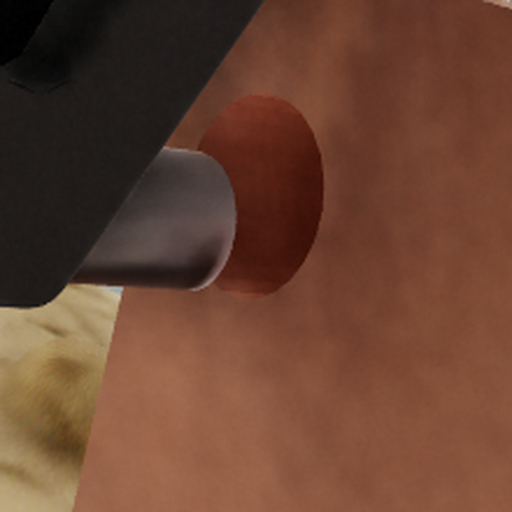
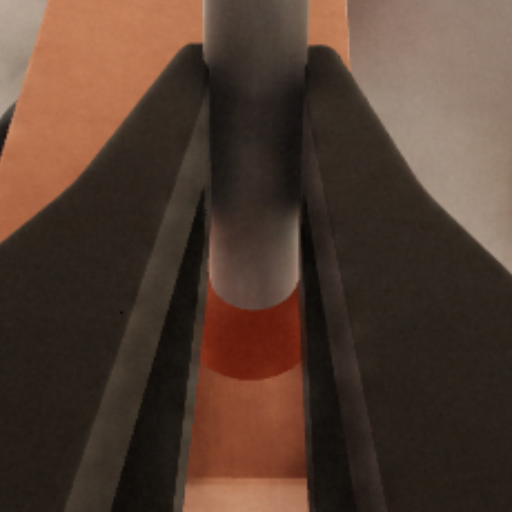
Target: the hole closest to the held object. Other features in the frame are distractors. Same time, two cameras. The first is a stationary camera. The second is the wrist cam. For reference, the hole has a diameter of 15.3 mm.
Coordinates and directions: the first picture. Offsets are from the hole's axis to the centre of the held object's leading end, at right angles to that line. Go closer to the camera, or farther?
Closer.
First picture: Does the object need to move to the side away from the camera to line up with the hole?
No
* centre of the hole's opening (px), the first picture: (252, 196)
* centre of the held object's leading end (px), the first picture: (207, 222)
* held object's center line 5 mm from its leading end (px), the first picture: (152, 217)
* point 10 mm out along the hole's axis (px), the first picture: (146, 181)
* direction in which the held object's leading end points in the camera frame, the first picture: [0.67, -0.02, 0.74]
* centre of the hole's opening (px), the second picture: (252, 318)
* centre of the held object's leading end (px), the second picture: (254, 281)
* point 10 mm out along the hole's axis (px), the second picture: (250, 261)
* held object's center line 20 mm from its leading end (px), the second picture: (255, 153)
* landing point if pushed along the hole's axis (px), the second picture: (254, 300)
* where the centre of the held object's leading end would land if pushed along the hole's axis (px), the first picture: (243, 227)
